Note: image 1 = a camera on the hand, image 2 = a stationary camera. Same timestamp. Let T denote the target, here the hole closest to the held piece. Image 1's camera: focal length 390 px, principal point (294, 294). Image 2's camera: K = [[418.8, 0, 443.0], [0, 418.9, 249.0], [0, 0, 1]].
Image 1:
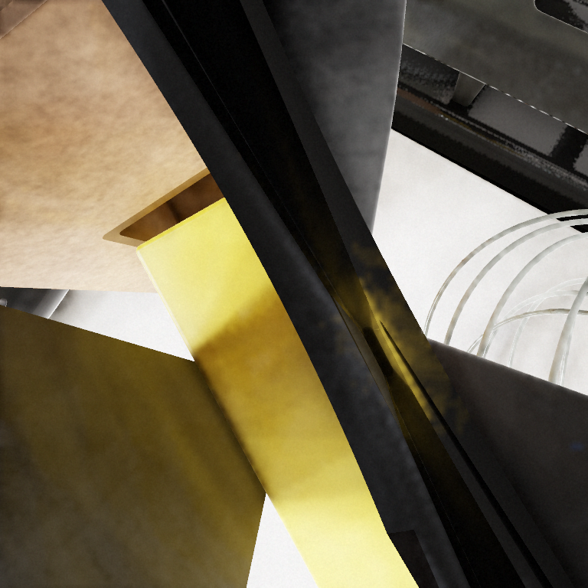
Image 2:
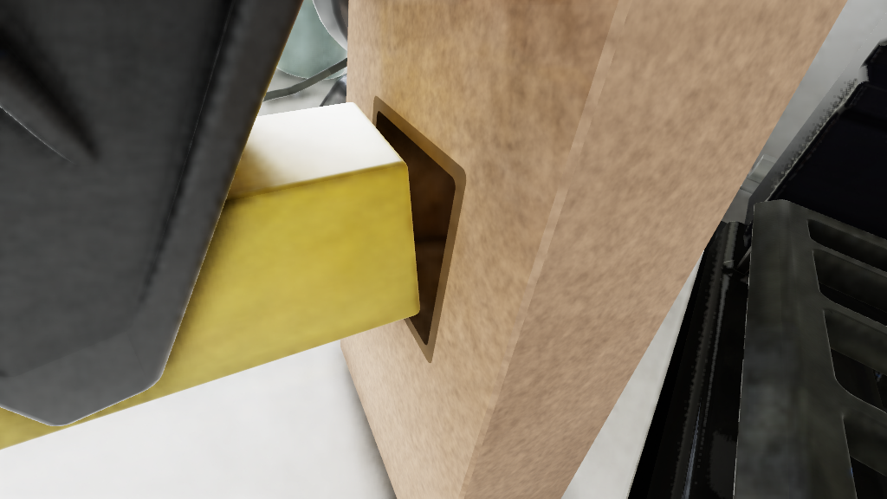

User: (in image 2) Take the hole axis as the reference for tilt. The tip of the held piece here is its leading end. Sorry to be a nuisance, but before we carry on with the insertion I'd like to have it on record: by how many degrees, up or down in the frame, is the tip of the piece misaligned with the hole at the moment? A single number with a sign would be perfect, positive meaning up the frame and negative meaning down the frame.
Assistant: +8.0°

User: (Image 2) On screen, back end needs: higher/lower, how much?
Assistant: Higher, 8.0°

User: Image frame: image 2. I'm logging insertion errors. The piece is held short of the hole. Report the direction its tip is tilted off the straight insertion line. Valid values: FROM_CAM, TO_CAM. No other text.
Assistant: TO_CAM

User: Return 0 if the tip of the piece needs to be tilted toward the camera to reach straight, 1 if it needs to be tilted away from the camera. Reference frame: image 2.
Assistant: 1

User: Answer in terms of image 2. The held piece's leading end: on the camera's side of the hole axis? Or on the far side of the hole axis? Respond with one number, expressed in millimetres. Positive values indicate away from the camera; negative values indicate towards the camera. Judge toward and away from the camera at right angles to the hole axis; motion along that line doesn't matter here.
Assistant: -2.9

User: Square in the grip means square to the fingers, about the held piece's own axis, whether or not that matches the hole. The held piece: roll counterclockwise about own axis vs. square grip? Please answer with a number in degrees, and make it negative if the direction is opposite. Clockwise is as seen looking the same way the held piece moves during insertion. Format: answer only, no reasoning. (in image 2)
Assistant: 0.3
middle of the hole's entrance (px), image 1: (221, 208)
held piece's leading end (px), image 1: (222, 214)
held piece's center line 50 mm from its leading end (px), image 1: (332, 427)
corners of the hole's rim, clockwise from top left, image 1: (116, 234), (262, 138), (299, 189), (194, 254)
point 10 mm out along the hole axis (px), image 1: (242, 248)
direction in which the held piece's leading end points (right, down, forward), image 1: [-0.45, -0.89, -0.08]
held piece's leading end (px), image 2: (388, 204)
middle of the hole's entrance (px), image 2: (400, 223)
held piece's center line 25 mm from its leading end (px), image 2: (227, 241)
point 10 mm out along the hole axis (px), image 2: (345, 229)
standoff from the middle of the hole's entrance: 3.0 mm
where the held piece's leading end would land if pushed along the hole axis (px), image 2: (405, 202)
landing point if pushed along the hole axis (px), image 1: (215, 201)

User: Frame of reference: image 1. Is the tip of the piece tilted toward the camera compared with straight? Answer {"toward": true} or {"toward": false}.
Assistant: {"toward": true}

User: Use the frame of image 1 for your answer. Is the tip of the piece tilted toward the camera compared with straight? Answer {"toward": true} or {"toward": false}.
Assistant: {"toward": true}
